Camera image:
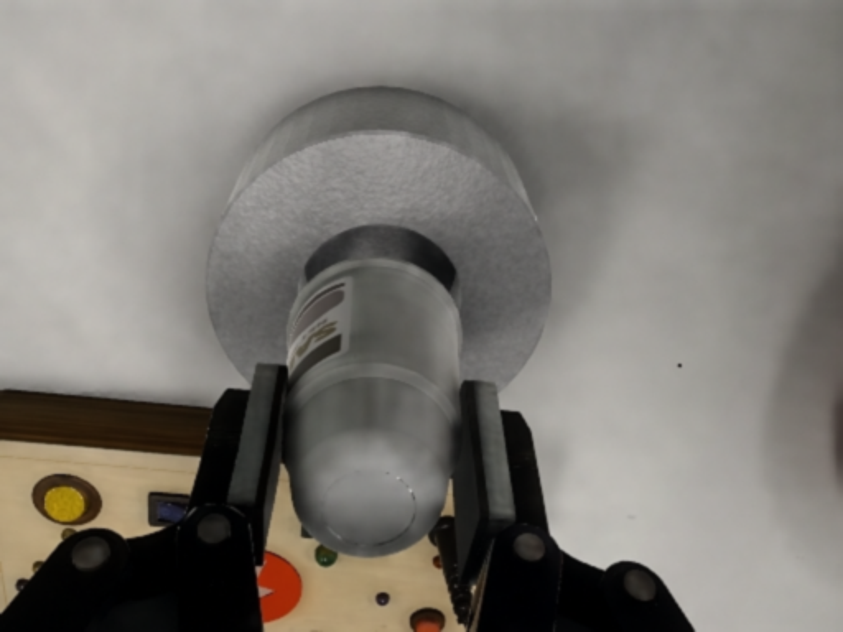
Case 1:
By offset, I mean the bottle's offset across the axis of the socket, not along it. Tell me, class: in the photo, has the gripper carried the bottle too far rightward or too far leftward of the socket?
It has carried it too far leftward.

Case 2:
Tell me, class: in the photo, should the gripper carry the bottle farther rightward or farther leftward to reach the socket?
It should carry it farther rightward.

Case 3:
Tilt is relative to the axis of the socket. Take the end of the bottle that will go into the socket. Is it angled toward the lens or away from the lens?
Away from the lens

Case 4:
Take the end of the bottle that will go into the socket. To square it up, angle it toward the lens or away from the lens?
Toward the lens

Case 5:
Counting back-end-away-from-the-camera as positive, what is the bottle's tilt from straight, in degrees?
-5 degrees

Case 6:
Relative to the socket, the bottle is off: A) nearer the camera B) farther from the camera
A

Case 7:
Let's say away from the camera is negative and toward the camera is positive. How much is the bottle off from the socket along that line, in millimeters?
+2.1 mm

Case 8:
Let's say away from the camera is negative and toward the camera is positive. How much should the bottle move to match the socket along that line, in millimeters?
-2.1 mm
